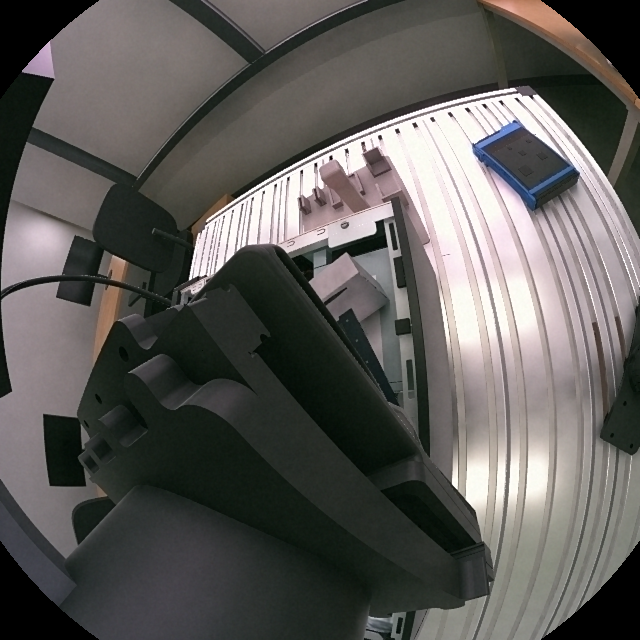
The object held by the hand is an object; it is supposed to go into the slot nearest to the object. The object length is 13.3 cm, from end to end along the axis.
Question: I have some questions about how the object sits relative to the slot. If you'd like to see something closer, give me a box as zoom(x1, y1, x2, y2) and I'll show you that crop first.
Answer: zoom(280, 260, 380, 360)
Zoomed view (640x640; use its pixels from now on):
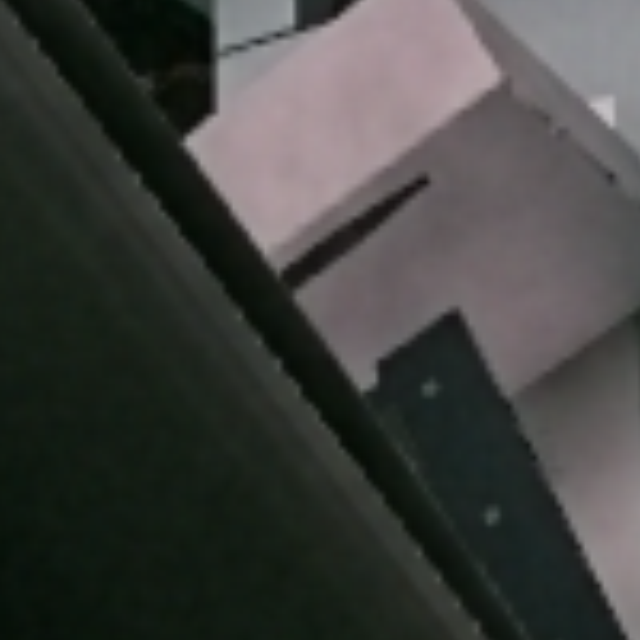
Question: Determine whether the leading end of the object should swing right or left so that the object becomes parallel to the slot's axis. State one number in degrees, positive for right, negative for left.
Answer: -1
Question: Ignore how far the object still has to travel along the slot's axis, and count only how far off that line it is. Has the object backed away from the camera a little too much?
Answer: Yes
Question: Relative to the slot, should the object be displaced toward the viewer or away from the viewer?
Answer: Toward the viewer
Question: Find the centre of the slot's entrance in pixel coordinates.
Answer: (305, 267)
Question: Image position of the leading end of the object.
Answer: (338, 391)
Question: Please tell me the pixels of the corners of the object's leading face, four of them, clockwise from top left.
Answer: (221, 468), (455, 306), (461, 310), (229, 471)
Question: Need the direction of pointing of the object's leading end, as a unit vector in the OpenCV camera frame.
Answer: [-0.35, -0.81, 0.47]
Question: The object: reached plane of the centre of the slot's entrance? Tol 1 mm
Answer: no
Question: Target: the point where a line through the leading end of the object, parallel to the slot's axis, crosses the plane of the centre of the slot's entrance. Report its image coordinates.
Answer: (297, 306)
